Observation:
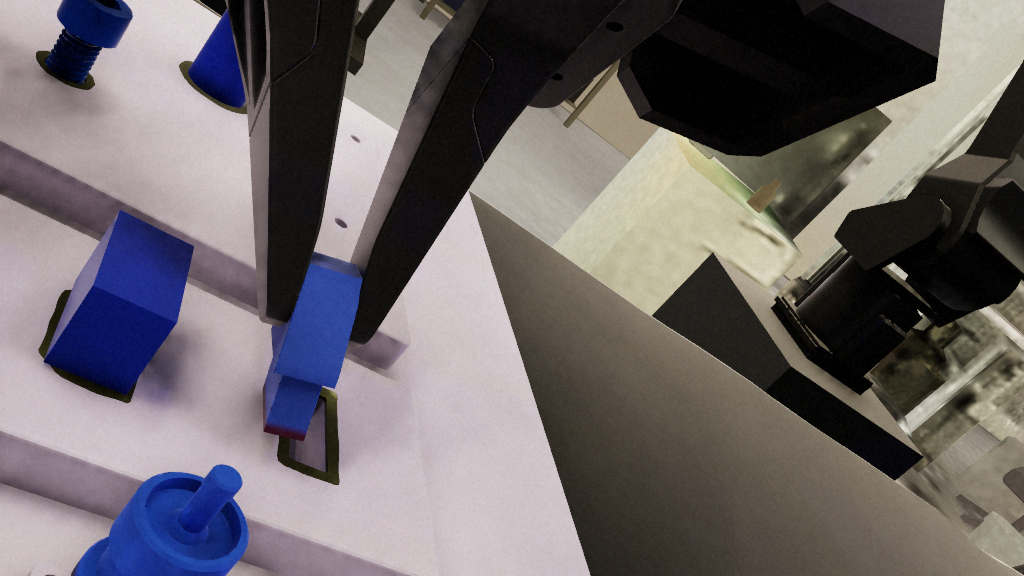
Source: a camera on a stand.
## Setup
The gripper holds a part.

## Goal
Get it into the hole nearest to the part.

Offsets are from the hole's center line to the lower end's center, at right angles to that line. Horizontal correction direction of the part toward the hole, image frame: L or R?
R
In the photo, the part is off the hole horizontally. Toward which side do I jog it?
The right side
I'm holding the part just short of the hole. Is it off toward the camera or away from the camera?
It's off toward the camera.
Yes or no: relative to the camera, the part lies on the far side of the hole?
No
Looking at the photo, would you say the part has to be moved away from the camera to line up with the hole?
Yes
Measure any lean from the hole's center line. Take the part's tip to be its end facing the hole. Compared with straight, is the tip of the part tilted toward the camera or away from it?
The tip is tilted 12° toward the camera.
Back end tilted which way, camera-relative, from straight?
Away from the camera.
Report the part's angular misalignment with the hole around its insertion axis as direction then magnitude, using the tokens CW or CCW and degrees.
CW 5
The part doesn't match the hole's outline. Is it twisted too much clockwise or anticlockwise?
clockwise
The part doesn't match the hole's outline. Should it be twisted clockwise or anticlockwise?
anticlockwise
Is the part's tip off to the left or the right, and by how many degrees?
The right, 19°
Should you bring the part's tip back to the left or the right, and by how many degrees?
The left, 19°
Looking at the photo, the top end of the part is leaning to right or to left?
left
